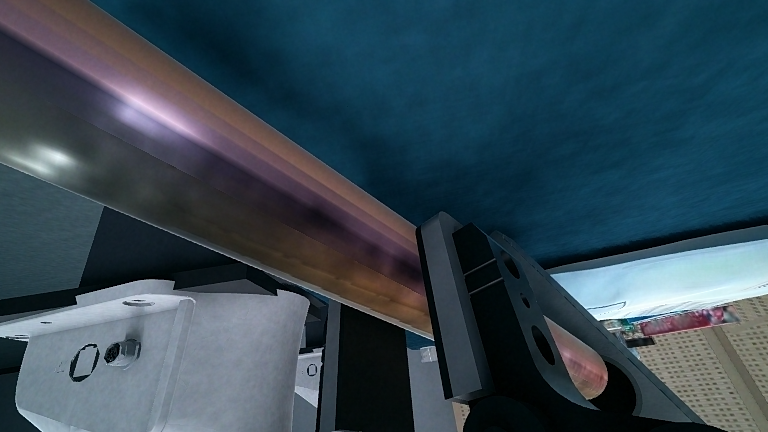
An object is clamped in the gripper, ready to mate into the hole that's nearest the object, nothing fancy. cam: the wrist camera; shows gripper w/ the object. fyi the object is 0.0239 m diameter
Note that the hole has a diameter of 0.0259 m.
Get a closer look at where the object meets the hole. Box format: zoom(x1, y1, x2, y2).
zoom(510, 262, 680, 432)
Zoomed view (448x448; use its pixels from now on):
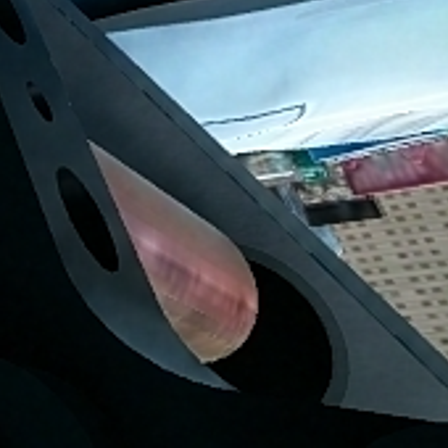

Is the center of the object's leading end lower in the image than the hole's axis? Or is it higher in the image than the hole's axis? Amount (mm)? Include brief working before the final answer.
Leading end at [181, 287], hole at [237, 335]
Gap along the axis ≈ 6.8 mm
Pushed straight in, it lands at [190, 284]
Its miss has a component of 49.7 px up in the image
Scale that way ≈ 6.43 px/mm
Offset = 49.7 / 6.43 = 7.7 mm
Answer: higher, 7.7 mm

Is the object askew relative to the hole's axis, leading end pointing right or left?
right

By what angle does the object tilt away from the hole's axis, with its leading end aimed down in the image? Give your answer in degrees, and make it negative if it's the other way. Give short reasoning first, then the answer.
Leading end at [181, 287]
10 mm back along its center line: [159, 275]
If it were straight, that would be at [168, 291]
The difference has a component of 16.1 px up in the image
At about 6.7 px/mm, that's 16.1 / 6.7 = 2.4 mm
Its back end leans asin(2.4 / 10) = 14° that way, so its leading end points down in the image
Answer: 14
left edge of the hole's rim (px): [154, 328]
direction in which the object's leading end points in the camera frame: [0.70, 0.47, 0.54]
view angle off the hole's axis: 12°
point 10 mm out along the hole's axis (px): [226, 342]
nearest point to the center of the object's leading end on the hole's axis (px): [230, 340]
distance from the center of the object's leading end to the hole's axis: 9.6 mm
